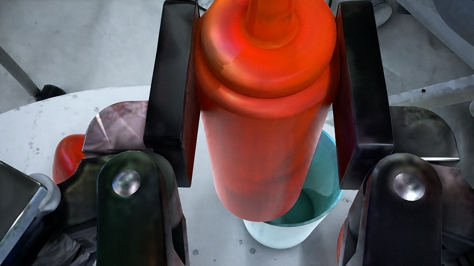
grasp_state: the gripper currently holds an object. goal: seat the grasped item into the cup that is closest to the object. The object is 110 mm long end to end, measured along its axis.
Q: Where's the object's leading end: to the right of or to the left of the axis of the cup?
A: Left
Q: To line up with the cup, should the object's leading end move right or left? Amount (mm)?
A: Right, 10.7 mm
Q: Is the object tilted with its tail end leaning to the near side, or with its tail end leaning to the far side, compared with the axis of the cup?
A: Near side
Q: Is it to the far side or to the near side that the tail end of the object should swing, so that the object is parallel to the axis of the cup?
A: Far side
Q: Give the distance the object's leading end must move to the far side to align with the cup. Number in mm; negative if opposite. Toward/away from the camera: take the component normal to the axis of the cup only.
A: 6.9
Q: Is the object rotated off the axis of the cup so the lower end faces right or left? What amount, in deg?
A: Left, 2.9°
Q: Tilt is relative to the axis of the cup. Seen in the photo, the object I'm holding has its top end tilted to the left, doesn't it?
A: No
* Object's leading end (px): (258, 179)
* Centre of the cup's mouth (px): (286, 168)
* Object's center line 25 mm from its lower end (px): (261, 158)
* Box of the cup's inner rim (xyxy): [228, 119, 344, 223]
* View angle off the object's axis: 16.1°
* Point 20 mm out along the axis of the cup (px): (289, 148)
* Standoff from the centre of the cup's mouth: 4.2 mm
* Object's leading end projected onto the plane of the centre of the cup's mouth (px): (258, 182)
